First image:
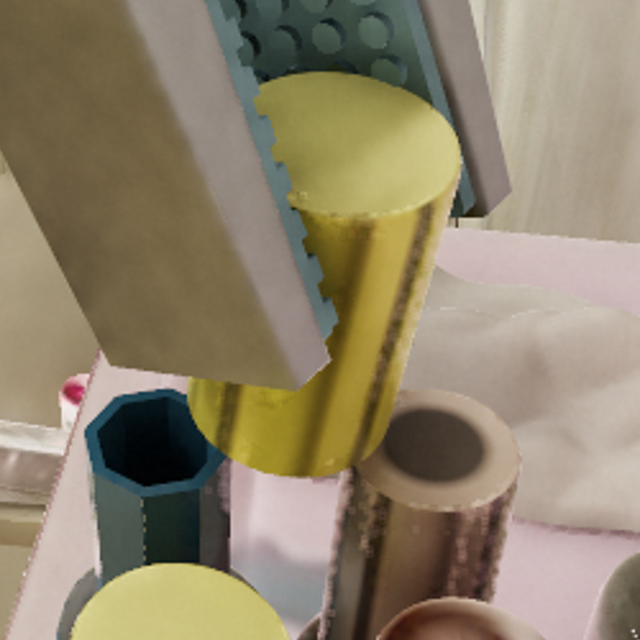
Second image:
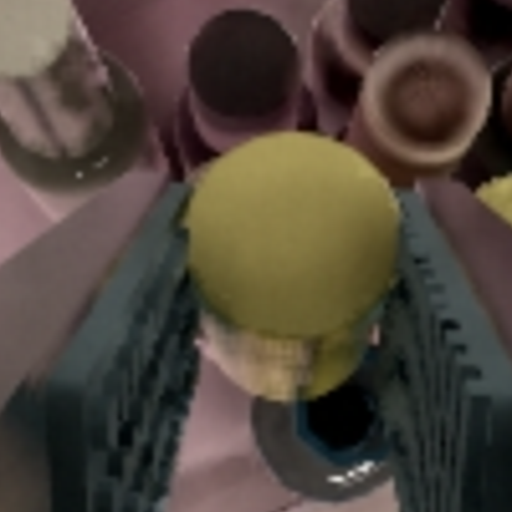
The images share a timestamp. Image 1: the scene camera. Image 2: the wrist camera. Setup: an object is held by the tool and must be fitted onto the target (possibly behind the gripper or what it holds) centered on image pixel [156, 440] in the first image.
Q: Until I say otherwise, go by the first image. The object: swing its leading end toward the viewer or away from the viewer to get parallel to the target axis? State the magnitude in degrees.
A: Toward, 3°
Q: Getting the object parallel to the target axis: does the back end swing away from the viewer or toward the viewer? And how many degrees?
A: Away, 3°
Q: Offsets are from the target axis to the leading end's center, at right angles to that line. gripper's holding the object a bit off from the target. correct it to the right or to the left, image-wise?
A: to the left
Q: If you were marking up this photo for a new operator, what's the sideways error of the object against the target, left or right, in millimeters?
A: Right, 14 mm
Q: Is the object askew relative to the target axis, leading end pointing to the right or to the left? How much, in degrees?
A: Left, 5°
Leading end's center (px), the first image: (286, 400)
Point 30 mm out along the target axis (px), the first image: (149, 227)
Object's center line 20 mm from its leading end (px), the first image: (314, 263)
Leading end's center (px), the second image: (288, 319)
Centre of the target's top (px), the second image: (354, 407)
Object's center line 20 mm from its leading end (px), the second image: (291, 276)
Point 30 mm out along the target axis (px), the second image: (378, 393)
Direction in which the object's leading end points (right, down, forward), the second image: [-0.04, 0.16, 0.99]
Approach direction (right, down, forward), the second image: [-0.04, 0.06, 1.00]
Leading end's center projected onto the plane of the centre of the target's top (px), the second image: (287, 325)
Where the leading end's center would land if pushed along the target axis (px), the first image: (284, 437)
